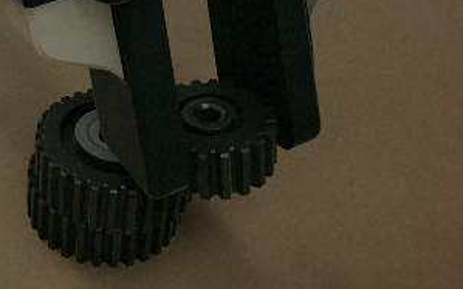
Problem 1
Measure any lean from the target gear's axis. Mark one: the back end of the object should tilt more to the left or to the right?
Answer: right
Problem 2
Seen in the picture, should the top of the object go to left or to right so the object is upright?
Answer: right
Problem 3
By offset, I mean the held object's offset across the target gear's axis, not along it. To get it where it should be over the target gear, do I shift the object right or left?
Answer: left
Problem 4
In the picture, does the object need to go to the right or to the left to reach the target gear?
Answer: It needs to go to the left.
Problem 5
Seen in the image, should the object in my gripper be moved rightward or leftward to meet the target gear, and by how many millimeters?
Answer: Leftward, 17.7 mm
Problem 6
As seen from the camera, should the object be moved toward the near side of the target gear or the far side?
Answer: far
